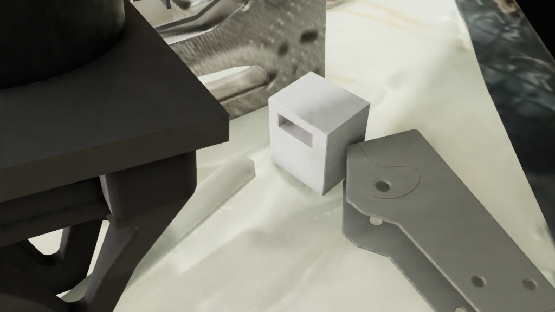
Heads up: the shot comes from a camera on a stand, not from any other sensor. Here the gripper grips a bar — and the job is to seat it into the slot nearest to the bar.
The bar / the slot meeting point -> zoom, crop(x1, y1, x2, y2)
crop(110, 50, 340, 280)
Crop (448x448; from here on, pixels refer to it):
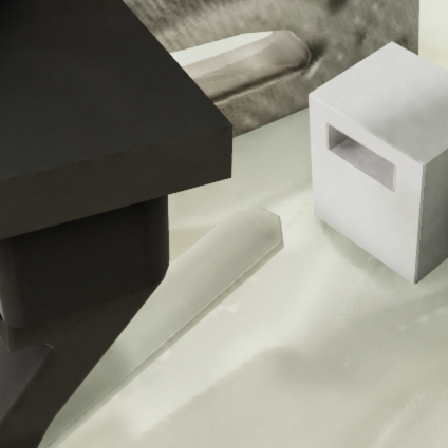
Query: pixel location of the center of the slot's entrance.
x=360, y=156
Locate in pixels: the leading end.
x=274, y=214
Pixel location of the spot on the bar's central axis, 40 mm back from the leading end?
x=126, y=338
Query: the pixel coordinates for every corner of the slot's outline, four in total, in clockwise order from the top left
x=328, y=124, x=393, y=165, x=392, y=190, x=328, y=149
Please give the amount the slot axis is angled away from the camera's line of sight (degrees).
57 deg
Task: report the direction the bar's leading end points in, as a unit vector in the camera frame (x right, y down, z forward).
[0.70, -0.61, 0.38]
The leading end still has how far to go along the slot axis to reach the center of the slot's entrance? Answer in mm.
28 mm
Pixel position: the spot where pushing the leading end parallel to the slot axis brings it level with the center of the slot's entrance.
x=364, y=150
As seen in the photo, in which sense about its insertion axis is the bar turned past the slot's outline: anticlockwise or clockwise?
anticlockwise
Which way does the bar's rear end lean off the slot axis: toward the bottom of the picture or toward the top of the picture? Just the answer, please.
down
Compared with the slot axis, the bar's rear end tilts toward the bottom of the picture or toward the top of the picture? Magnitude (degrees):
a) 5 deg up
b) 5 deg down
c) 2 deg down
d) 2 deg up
b
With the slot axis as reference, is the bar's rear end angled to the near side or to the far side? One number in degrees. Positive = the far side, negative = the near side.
7
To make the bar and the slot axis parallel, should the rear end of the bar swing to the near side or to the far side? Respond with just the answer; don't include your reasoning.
near side
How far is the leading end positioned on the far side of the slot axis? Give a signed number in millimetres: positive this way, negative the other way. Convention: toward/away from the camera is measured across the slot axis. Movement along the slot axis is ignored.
-3
